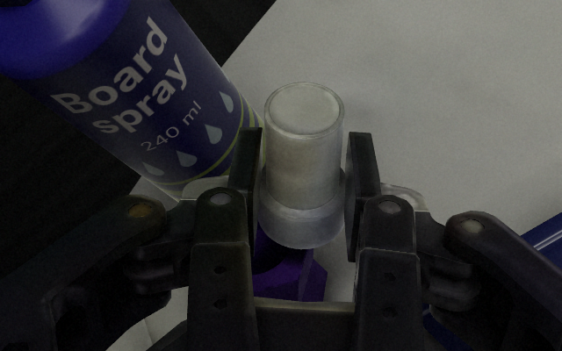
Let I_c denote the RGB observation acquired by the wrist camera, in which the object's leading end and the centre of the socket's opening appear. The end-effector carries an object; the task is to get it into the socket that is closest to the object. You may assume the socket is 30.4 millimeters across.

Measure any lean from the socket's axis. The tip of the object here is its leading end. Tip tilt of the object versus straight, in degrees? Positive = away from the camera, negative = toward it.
-4.4°
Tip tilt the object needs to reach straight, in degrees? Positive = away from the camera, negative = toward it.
+4.4°
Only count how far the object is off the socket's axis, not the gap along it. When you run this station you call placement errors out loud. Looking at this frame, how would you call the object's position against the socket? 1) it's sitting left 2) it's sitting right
2
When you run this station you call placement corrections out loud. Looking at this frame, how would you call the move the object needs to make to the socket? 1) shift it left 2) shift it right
1
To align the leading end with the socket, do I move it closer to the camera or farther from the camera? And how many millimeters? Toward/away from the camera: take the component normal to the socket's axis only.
0 mm
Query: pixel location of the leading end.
x=301, y=212
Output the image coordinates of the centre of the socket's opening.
x=248, y=235
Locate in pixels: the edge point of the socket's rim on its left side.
x=203, y=237
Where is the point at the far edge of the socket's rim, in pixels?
x=247, y=197
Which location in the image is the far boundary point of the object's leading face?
x=298, y=177
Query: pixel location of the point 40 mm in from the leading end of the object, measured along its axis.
x=304, y=126
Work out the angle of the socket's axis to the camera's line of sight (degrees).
29.5 degrees
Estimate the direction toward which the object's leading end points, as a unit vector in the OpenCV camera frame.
[0.01, 0.63, 0.77]
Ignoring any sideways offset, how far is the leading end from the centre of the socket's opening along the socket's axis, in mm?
13 mm
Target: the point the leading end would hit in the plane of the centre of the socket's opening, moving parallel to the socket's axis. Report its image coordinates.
x=301, y=232
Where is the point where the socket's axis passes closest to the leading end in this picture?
x=246, y=215
